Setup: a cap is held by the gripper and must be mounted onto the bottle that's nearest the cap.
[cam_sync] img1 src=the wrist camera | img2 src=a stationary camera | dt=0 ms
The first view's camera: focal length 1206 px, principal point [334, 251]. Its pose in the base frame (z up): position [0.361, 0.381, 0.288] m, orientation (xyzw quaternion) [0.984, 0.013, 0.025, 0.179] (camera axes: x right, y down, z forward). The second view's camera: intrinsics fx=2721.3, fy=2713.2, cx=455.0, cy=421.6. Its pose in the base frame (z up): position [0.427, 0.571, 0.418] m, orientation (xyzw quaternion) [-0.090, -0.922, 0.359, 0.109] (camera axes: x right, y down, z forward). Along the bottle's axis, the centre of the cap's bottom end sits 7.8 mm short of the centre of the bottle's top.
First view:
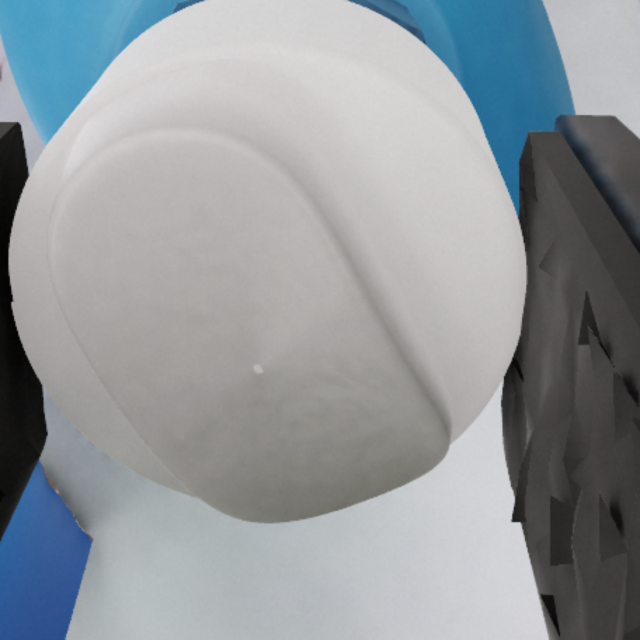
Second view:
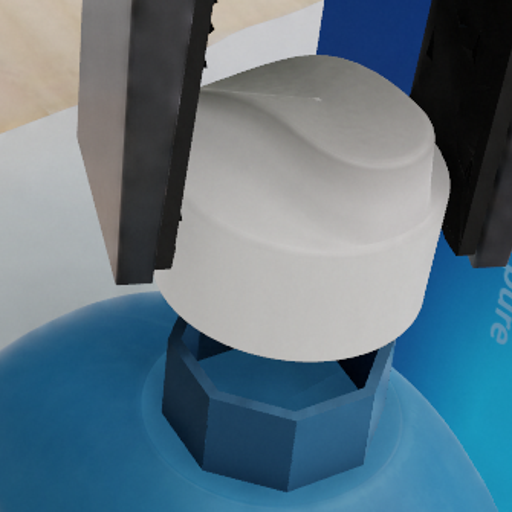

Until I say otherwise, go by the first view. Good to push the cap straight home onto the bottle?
No. Tilt the cap's back end 3° to the right and 4° nearer to the camera, pivoting on its leading end. Shift the cap 2.7 mm nearer to the camera. Then slide it straight on.
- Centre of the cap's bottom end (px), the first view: [280, 202]
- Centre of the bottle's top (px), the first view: [287, 138]
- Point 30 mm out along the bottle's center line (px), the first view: [291, 279]
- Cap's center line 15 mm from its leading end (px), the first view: [267, 292]
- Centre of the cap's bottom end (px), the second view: [288, 271]
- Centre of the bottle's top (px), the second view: [283, 336]
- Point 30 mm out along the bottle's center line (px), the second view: [308, 141]
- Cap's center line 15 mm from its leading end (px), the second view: [306, 167]
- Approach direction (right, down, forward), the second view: [-0.14, 0.68, 0.72]
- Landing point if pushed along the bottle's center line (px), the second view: [282, 319]
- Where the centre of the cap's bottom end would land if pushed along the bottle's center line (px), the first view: [280, 171]

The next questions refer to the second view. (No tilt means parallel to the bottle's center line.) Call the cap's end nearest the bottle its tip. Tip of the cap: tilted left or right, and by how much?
Left by 2°
